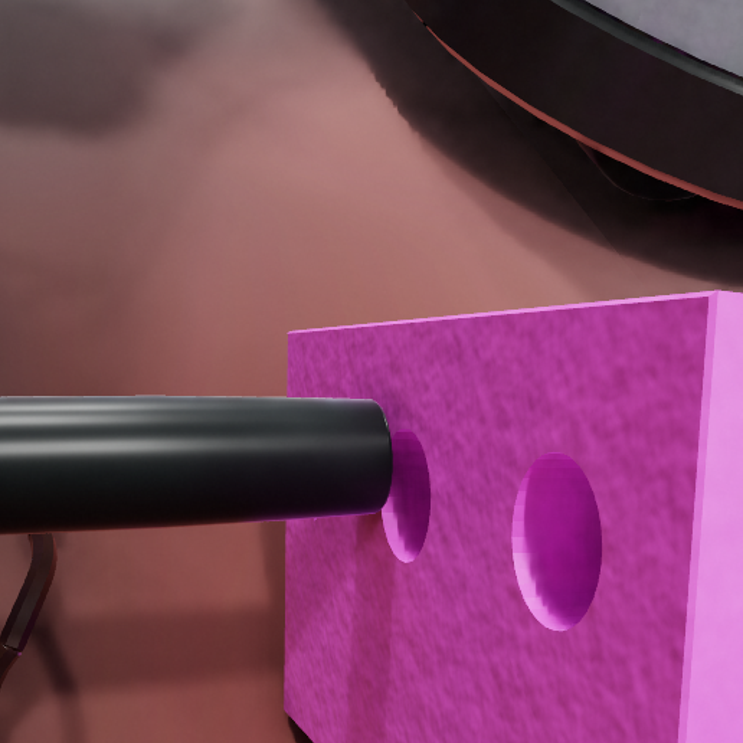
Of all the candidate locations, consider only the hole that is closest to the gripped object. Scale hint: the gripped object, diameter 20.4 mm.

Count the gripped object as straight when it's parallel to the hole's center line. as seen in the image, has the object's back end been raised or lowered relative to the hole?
it's been lowered.

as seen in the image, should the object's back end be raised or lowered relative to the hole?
it should be raised.

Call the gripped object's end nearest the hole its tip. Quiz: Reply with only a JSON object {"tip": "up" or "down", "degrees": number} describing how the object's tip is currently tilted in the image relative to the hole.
{"tip": "up", "degrees": 2}

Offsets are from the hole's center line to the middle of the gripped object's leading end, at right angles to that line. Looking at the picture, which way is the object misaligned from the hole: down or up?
Up

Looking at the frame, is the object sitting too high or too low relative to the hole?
Too high

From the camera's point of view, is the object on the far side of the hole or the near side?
The far side

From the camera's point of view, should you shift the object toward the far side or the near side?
The near side

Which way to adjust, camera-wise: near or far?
Near.

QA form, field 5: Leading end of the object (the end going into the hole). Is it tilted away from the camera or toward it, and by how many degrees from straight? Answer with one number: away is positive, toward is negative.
-3°
